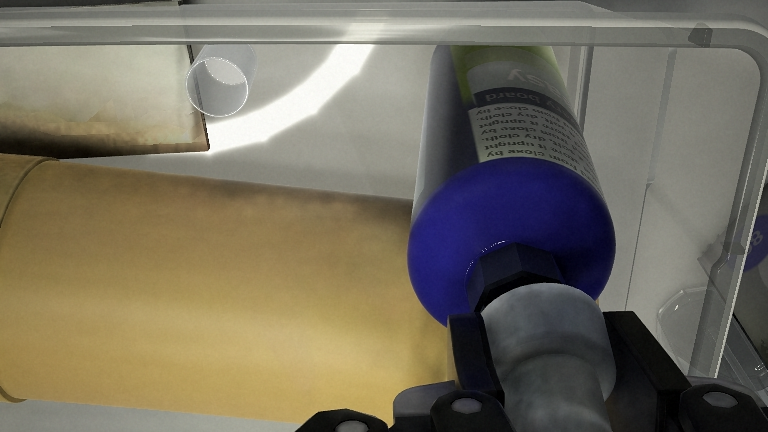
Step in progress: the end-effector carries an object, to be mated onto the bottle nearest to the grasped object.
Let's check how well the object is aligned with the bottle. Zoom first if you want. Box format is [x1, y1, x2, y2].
[410, 152, 690, 432]
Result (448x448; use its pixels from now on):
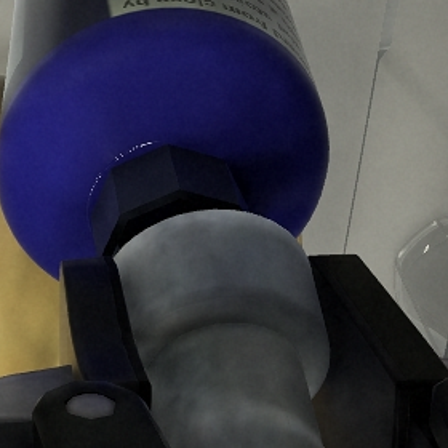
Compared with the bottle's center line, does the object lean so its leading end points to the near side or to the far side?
Near side
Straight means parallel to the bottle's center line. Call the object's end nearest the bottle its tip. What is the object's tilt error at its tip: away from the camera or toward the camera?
The tip is off by 6° toward the camera.
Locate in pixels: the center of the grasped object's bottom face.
[204, 288]
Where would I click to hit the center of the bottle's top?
[180, 258]
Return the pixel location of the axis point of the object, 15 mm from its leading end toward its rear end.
[226, 372]
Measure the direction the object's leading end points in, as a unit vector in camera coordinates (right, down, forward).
[-0.02, -0.57, 0.82]
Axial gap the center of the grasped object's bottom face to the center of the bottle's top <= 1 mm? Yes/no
No
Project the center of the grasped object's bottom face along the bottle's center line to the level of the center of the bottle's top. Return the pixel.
[195, 255]
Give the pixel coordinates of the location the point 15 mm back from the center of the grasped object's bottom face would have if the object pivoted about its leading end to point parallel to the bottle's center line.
[225, 363]
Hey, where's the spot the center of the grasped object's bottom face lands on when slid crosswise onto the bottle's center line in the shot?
[189, 290]
